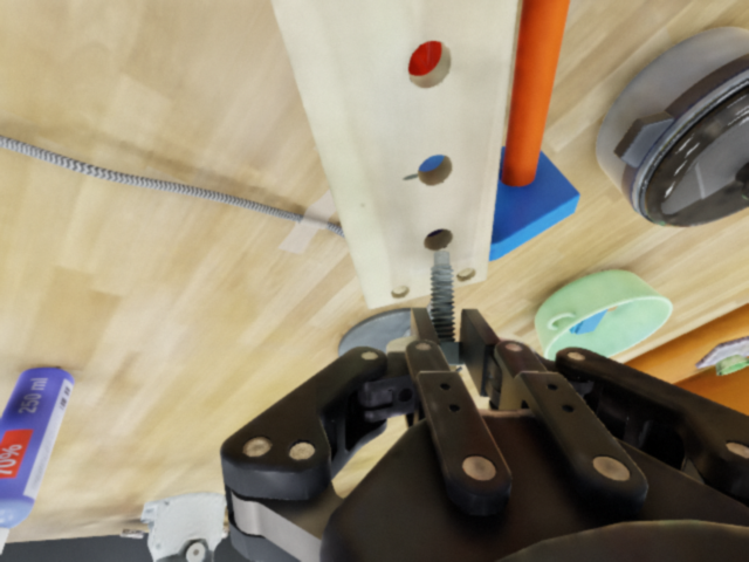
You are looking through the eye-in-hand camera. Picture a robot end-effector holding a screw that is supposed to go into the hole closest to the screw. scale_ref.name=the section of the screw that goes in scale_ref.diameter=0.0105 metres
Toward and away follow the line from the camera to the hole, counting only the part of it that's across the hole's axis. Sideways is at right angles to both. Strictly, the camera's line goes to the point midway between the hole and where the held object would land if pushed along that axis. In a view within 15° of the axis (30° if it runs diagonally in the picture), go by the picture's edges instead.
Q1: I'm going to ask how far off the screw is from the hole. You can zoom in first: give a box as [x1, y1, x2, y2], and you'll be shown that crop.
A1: [380, 200, 520, 340]
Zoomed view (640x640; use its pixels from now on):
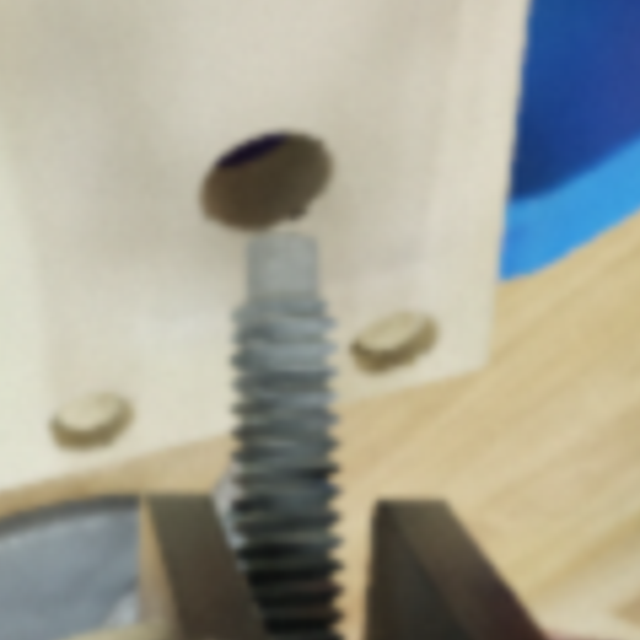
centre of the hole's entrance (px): (266, 183)
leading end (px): (281, 239)
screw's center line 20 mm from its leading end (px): (285, 433)
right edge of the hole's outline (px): (329, 156)
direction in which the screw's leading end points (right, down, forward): [0.01, -0.99, 0.17]
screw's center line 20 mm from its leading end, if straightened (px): (344, 388)
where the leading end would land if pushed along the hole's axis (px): (258, 185)
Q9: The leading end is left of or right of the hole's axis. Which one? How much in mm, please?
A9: 0.9 mm left
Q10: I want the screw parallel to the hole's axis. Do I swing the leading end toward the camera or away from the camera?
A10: away
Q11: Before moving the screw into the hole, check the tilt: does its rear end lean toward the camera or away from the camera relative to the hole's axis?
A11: away
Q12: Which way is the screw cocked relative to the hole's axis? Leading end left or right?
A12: right
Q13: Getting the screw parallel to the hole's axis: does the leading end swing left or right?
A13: left
